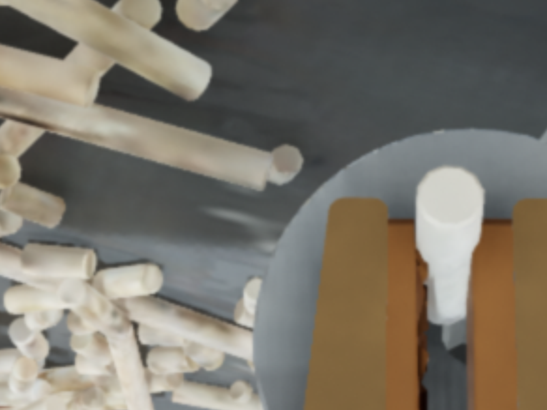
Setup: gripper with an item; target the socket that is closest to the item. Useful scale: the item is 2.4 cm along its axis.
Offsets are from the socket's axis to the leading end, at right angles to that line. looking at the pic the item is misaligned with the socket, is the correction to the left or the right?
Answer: to the right
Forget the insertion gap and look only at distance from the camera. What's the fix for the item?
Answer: Move it away from the camera.
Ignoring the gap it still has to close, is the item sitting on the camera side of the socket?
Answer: Yes
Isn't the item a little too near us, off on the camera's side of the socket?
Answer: Yes
